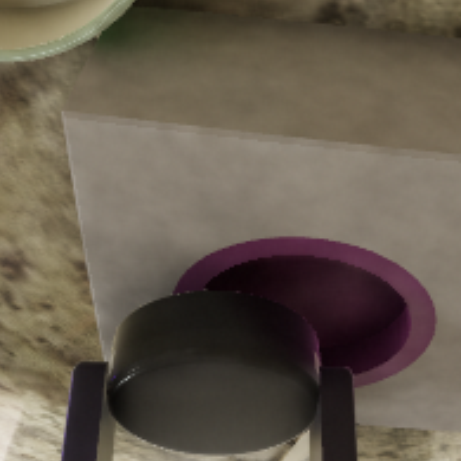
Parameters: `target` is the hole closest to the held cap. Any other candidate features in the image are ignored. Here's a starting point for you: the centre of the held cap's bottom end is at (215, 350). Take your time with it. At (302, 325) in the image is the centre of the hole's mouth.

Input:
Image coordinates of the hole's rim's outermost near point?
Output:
(317, 256)

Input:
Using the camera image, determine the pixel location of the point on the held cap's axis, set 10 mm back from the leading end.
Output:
(214, 394)

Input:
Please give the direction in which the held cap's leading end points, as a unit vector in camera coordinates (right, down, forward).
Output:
[0.04, -0.59, 0.81]

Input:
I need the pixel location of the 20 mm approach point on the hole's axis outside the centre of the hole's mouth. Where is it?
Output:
(291, 415)

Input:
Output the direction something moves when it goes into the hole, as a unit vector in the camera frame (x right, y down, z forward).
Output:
[0.19, -0.59, 0.78]

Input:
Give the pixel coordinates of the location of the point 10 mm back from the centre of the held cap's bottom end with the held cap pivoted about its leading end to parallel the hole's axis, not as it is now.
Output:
(206, 393)

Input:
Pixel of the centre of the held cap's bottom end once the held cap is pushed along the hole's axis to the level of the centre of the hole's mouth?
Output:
(219, 331)

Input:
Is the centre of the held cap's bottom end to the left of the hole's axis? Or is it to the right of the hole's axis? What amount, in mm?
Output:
16 mm left

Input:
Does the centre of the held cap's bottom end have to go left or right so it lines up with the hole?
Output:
Right

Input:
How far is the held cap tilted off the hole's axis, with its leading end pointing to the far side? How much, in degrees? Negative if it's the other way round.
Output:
1

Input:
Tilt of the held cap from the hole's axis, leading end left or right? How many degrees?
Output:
8° left

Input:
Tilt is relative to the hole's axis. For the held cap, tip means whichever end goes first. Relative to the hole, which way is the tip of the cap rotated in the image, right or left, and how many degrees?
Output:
Left, 8 degrees

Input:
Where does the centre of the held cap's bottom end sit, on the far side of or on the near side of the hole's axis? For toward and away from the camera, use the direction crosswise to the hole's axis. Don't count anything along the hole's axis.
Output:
Far side
